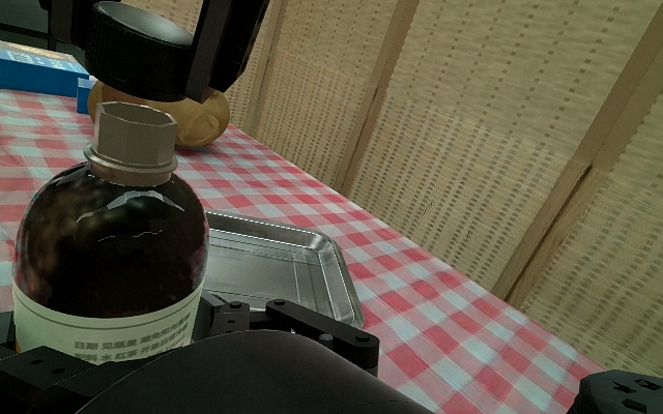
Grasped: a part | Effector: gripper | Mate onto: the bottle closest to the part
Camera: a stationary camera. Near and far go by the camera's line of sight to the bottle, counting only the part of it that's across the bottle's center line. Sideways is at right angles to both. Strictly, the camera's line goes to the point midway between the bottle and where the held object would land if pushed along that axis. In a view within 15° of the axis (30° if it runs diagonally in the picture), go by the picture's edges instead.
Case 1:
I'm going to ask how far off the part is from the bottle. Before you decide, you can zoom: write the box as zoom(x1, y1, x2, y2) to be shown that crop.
zoom(70, 0, 260, 190)
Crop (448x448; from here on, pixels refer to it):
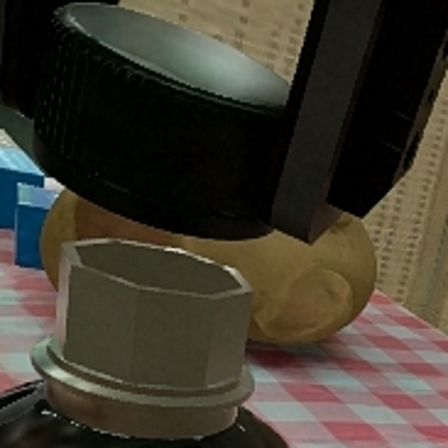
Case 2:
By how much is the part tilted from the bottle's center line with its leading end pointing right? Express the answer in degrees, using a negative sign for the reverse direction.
-4
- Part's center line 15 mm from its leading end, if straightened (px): (177, 67)
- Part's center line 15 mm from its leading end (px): (186, 75)
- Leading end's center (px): (164, 184)
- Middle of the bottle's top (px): (161, 267)
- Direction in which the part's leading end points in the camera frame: [-0.45, 0.76, 0.48]
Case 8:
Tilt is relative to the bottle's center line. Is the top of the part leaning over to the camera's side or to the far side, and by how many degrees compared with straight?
To the camera's side, 11 degrees.
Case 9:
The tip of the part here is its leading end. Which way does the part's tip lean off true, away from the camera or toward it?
Away
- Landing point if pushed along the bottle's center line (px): (155, 267)
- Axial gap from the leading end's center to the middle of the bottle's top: 11.6 mm
